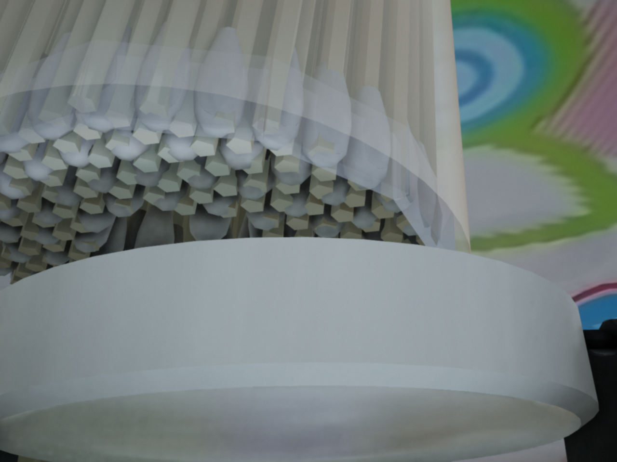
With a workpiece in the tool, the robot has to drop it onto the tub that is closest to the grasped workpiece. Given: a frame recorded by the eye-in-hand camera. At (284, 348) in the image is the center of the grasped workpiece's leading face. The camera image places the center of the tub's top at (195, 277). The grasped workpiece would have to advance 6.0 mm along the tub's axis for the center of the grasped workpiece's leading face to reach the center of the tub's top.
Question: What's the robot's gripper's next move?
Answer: Swing the workpiece's tail end 5.5° left and 4.8° toward the camera, pivoting on its leading end. Move the workpiece 9 mm left. Then guide it straight on.

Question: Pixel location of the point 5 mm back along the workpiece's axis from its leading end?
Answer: (285, 399)

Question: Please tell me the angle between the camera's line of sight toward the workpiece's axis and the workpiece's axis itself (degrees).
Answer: 75.0°

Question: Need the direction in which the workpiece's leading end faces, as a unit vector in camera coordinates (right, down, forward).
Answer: [-0.03, -0.91, 0.41]

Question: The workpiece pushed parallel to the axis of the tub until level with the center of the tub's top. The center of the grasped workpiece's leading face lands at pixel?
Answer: (289, 293)

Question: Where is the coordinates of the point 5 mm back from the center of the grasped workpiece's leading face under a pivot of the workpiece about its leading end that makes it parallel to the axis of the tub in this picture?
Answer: (281, 398)

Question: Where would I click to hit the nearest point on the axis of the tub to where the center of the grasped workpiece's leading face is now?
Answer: (187, 333)
